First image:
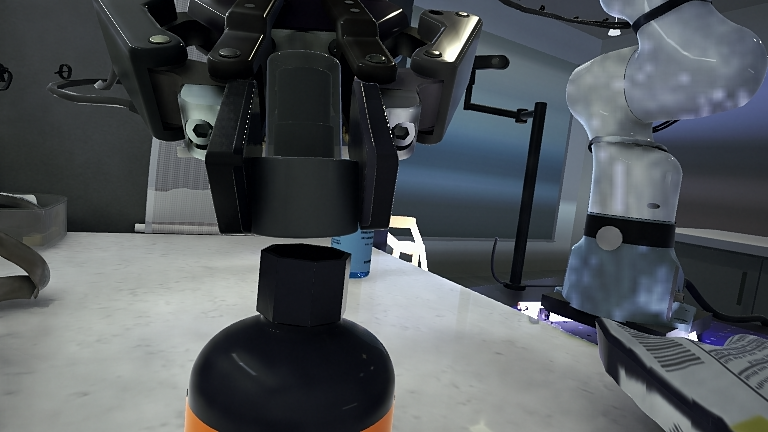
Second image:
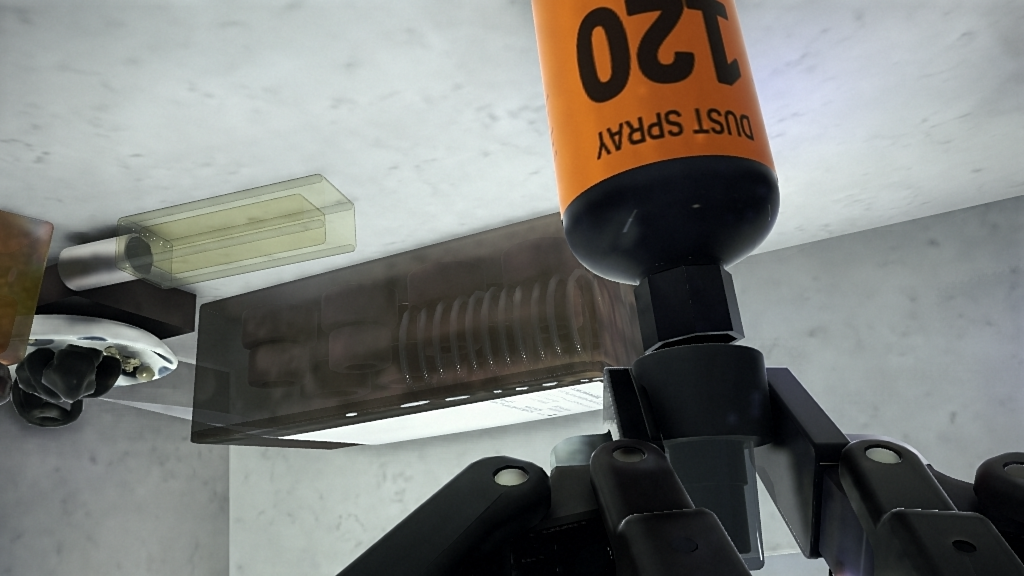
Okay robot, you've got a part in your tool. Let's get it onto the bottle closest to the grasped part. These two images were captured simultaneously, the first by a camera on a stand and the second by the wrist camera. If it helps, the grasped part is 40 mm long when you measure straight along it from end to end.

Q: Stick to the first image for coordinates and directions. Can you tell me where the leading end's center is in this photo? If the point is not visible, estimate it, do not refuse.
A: [304, 231]

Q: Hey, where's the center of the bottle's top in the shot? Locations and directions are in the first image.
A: [307, 251]

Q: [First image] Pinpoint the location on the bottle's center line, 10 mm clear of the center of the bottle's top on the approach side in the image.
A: [311, 209]

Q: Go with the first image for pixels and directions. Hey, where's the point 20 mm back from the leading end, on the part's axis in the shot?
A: [304, 147]

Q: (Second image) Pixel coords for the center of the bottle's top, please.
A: [693, 345]

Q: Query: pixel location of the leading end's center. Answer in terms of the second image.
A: [696, 359]

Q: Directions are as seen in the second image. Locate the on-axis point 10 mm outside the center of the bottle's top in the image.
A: [702, 392]

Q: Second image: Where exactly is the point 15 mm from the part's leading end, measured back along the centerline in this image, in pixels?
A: [704, 434]

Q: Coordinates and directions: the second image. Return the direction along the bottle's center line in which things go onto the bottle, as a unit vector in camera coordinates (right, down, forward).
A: [-0.11, -0.94, 0.32]

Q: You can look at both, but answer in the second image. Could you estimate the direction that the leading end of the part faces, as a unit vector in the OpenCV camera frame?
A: [-0.02, -0.94, 0.34]

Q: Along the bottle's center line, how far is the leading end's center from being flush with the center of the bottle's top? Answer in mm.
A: 4.1 mm

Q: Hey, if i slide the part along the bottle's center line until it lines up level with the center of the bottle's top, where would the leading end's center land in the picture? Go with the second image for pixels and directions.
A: [692, 340]

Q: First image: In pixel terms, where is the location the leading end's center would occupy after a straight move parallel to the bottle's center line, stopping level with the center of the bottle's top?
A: [303, 247]

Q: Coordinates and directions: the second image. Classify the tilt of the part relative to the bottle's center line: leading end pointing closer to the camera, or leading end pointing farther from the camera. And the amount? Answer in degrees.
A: 2° farther

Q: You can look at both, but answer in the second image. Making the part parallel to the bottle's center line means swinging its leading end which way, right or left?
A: Left

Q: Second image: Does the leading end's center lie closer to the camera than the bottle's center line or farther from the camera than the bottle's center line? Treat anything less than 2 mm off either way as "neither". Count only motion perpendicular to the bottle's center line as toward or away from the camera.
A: Closer

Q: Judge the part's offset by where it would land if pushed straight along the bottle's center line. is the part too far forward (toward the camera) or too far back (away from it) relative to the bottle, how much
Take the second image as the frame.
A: too far forward, 4.6 mm
